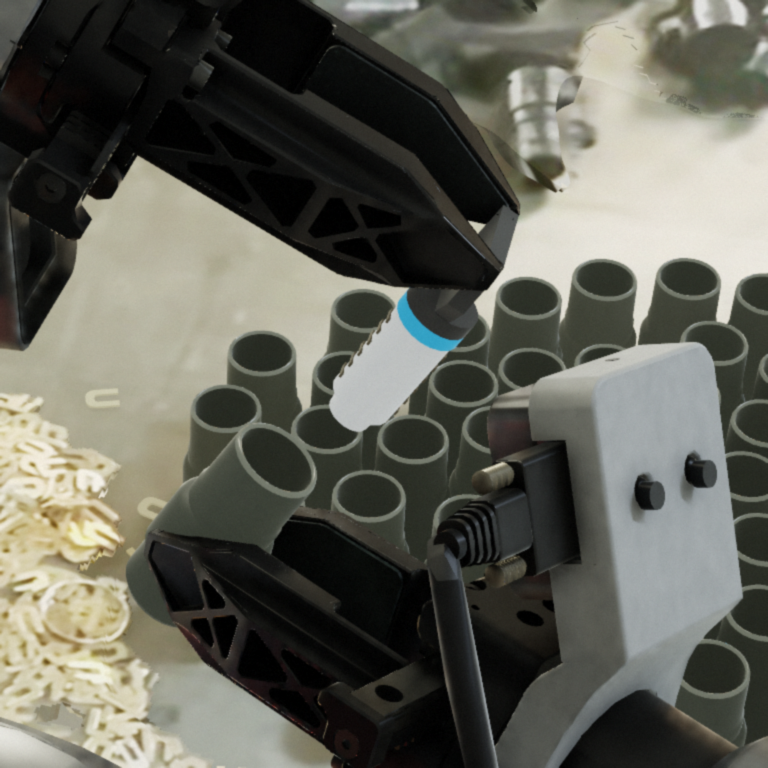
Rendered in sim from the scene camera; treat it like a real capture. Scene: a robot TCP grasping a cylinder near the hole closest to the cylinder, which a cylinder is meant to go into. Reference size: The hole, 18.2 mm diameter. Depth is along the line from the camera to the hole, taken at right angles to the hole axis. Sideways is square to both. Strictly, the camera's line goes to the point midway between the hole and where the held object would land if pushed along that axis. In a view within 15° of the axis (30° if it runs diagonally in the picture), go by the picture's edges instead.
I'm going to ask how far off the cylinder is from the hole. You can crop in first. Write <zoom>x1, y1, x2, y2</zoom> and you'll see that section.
<zoom>190, 220, 520, 550</zoom>
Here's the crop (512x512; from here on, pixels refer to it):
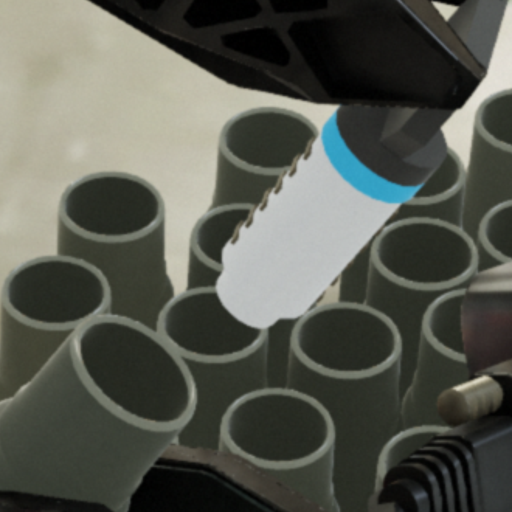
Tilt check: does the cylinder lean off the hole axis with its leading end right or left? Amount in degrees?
left, 1°
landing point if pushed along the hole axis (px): [169, 390]
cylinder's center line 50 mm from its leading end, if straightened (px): [448, 63]
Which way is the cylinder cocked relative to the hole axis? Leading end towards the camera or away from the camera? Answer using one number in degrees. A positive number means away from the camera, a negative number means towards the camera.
0
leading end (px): [246, 300]
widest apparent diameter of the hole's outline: 128 px
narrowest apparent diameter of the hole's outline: 76 px
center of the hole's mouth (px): [136, 369]
